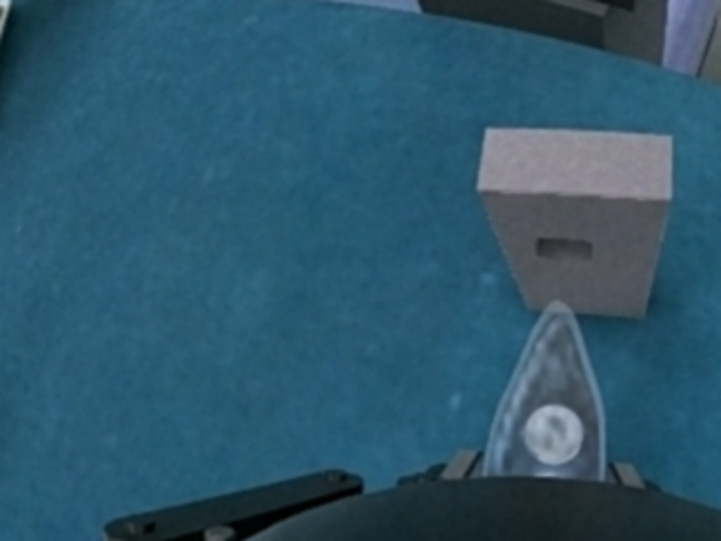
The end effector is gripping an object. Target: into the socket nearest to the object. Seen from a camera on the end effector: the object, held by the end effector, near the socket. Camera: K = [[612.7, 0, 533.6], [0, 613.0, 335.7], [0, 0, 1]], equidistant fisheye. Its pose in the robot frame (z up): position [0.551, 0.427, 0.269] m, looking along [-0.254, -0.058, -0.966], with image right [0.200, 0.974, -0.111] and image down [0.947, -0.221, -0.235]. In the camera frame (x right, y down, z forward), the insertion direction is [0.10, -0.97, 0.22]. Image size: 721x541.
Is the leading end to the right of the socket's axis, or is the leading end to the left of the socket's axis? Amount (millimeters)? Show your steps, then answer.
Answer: Leading end at [557, 307], socket at [563, 249]
Gap along the axis ≈ 20.4 mm
Pushed straight in, it lands at [563, 249]
Its miss has a component of 0.1 px to the left
Scale that way ≈ 3.0 px/mm
Offset = 0.1 / 3.0 = 0.0 mm
Answer: 0.0 mm
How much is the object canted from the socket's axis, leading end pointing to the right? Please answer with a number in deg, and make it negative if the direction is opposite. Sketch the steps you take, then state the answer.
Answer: Leading end at [557, 307]
50 mm back along its center line: [545, 456]
If it were straight, that would be at [542, 463]
The difference has a component of 1.7 px to the right
At about 3.34 px/mm, that's 1.7 / 3.34 = 0.5 mm
Its tail end leans asin(0.5 / 50) = 1° that way, so its leading end points to the left
Answer: -1
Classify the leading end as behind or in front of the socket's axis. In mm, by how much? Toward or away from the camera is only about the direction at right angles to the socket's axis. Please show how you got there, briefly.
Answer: Leading end at [557, 307], socket at [563, 249]
Gap along the axis ≈ 20.4 mm
Pushed straight in, it lands at [563, 249]
Its miss has a component of 0.3 px toward the viewer
Scale that way ≈ 1.09 px/mm
Offset = 0.3 / 1.09 = 0.3 mm
Answer: 0.3 mm in front
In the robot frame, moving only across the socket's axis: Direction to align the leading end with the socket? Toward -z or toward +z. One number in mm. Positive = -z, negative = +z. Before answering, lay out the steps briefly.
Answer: Move to the right ≈ 0.0 mm, along [0.30, 0.95, -0.10]
Move away from the viewer ≈ 0.3 mm, along [-0.03, -0.09, -1.00]
z: 0.0 × -0.1 + 0.3 × -1.0 = -0.3 mm
Answer: 0.3
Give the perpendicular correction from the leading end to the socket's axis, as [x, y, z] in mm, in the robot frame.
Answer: [0.0, 0.0, -0.3]
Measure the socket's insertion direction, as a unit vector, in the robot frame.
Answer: [-0.95, 0.30, 0.00]
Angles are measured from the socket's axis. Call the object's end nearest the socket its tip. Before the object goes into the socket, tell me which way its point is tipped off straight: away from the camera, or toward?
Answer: Away
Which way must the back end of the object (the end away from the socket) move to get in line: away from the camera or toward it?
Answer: Away from the camera
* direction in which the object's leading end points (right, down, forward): [0.09, -0.88, 0.47]
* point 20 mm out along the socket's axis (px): [557, 306]
